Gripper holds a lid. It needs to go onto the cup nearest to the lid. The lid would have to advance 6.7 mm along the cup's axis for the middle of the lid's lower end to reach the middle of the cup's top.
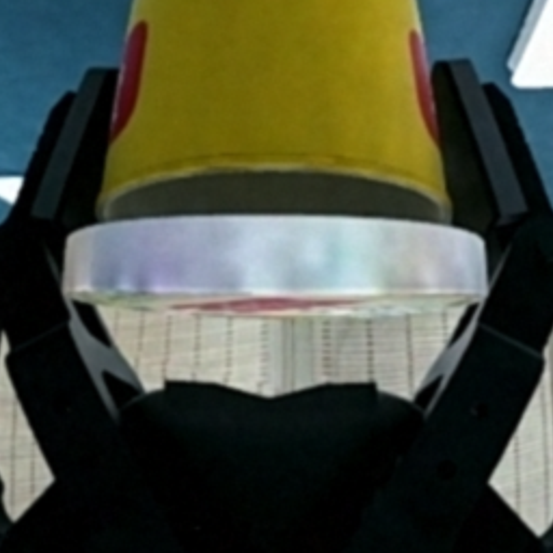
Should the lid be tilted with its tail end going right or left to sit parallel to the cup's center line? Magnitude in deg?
Right, 0.3 deg

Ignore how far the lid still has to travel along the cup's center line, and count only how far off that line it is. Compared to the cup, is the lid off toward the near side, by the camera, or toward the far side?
Toward the near side, 7.3 mm.

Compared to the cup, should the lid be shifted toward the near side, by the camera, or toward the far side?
Toward the far side, 7.3 mm.

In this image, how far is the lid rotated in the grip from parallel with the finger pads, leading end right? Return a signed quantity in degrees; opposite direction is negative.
0.2

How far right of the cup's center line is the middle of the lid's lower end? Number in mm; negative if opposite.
0.3

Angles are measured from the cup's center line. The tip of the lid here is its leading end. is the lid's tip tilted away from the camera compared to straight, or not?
no

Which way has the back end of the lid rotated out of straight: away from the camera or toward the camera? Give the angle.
Away from the camera, 4.7°

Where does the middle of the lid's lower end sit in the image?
(275, 260)

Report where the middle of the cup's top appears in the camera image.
(273, 234)

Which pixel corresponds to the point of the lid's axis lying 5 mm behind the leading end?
(275, 288)

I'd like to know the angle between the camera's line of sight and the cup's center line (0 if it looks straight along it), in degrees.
74.4 deg

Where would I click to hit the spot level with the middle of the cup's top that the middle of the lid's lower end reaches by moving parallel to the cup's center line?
(275, 223)

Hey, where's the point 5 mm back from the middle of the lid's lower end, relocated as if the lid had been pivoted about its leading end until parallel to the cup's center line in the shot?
(275, 288)

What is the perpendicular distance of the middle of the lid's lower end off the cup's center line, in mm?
7.3 mm
